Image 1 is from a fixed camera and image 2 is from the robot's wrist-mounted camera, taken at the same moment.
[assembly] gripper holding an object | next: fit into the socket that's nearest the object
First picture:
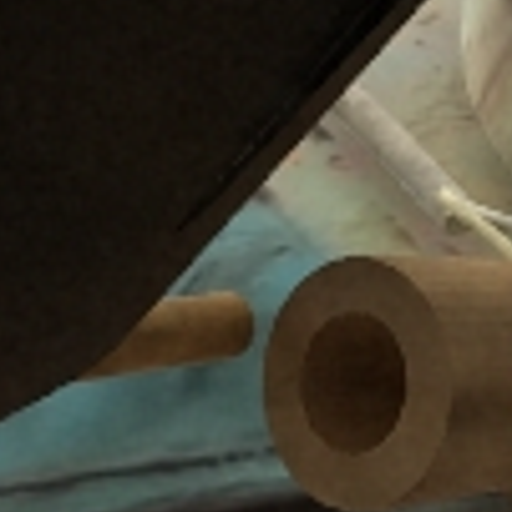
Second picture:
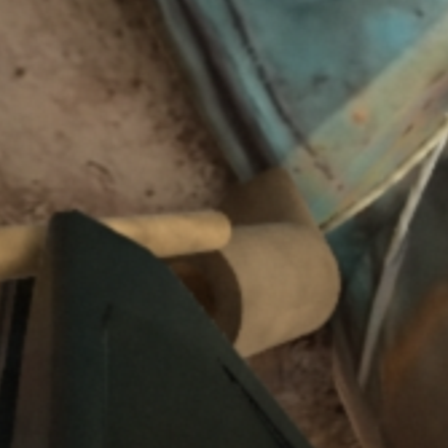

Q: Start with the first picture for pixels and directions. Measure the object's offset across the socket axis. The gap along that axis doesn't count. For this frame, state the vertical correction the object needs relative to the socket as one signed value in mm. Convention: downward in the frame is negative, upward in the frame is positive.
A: -4.2 mm
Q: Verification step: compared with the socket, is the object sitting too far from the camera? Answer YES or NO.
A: YES
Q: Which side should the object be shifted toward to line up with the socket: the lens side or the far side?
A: the lens side
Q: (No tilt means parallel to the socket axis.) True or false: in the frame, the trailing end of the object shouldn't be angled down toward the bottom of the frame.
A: True
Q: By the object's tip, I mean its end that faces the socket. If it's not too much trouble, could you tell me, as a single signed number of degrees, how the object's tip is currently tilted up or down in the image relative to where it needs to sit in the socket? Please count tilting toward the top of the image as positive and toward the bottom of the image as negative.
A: +5°
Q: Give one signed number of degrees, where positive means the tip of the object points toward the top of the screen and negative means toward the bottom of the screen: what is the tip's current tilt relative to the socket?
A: 5
